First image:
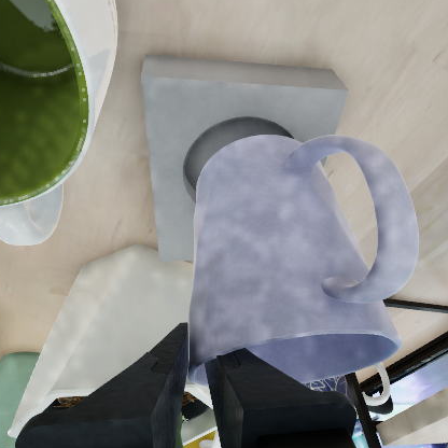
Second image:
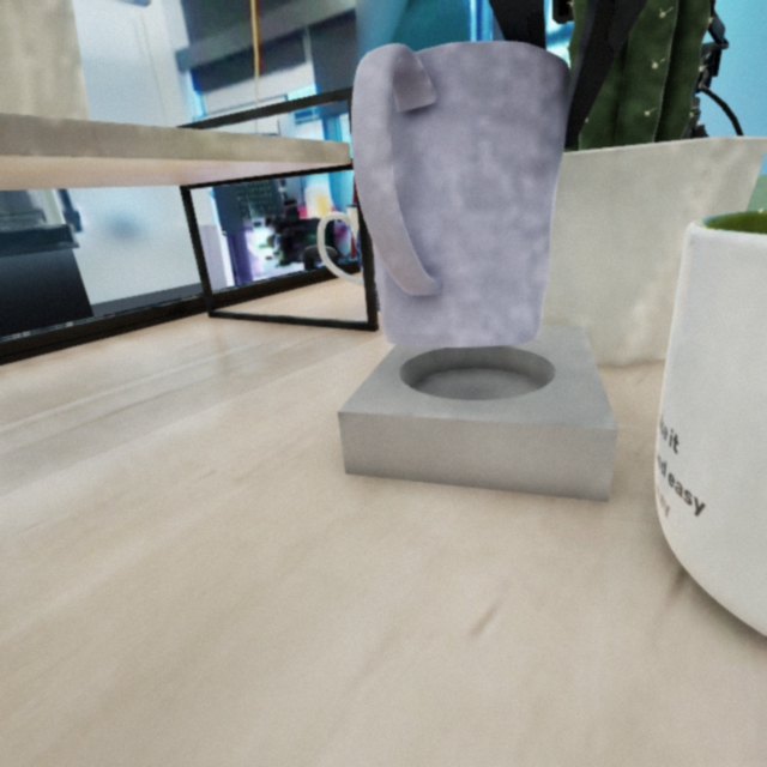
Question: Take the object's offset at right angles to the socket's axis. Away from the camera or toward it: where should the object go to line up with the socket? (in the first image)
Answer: Away from it

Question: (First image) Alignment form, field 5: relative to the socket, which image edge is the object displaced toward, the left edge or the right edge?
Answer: Right edge

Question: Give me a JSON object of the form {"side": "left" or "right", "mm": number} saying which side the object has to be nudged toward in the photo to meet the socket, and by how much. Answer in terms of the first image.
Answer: {"side": "left", "mm": 7.6}

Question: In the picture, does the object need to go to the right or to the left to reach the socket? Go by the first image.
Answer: It needs to go to the left.

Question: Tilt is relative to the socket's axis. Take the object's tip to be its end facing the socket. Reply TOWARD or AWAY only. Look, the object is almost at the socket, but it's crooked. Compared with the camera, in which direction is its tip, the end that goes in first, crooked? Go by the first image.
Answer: TOWARD

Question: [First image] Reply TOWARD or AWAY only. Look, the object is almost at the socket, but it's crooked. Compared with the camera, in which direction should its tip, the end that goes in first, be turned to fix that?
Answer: AWAY

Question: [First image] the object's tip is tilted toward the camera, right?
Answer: yes

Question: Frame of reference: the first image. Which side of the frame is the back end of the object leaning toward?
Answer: Left
